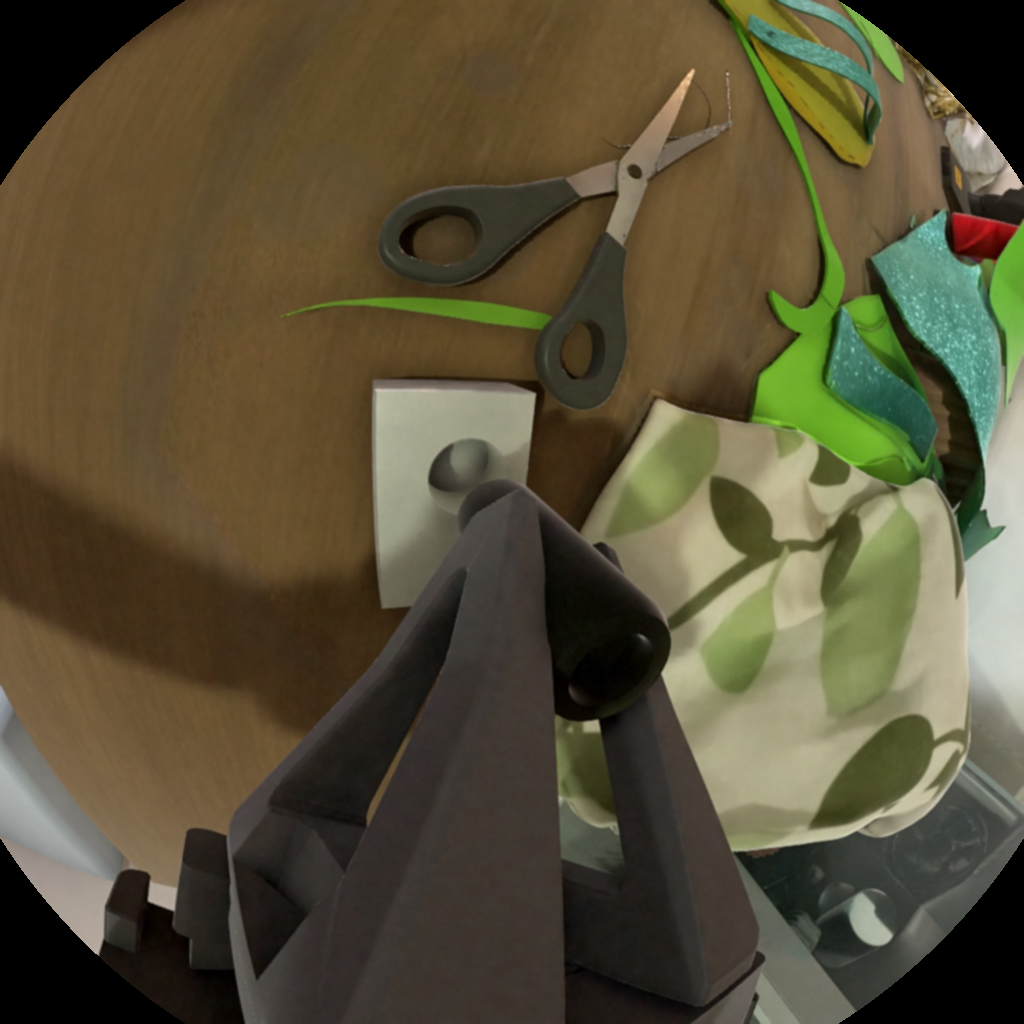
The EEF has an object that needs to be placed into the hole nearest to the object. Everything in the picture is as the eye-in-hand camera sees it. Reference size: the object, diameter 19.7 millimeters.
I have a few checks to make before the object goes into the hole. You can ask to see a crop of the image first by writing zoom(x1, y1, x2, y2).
zoom(290, 390, 720, 820)
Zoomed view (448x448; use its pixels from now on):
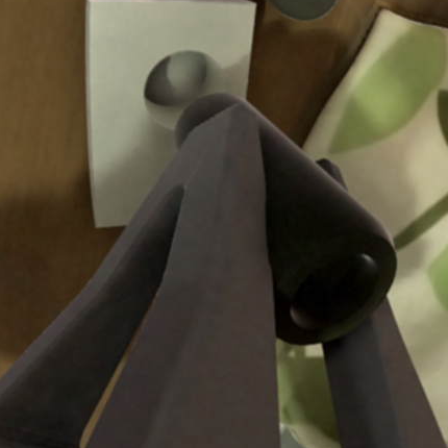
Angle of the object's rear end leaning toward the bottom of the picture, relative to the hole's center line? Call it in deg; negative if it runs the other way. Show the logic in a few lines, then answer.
Leading end at [215, 132]
50 mm back along its center line: [320, 273]
If it were straight, that would be at [329, 287]
The difference has a component of 17.4 px toward the top of the picture
At about 5.45 px/mm, that's 17.4 / 5.45 = 3.2 mm
Its rear end leans asin(3.2 / 50) = 4° that way, so its leading end points toward the bottom of the picture
So: -4
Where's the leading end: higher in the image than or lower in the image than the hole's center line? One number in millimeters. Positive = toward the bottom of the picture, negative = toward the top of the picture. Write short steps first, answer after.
Leading end at [215, 132], hole at [186, 91]
Gap along the axis ≈ 16.3 mm
Pushed straight in, it lands at [196, 106]
Its miss has a component of 16.0 px toward the bottom of the picture
Scale that way ≈ 3.69 px/mm
Offset = 16.0 / 3.69 = 4.3 mm
So: 4.3
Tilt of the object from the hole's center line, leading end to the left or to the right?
Right
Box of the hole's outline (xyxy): [143, 50, 226, 130]
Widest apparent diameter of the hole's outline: 85 px
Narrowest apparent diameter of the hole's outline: 78 px
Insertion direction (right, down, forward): [-0.33, -0.40, 0.86]
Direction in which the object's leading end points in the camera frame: [-0.30, -0.34, 0.89]
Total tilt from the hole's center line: 4°
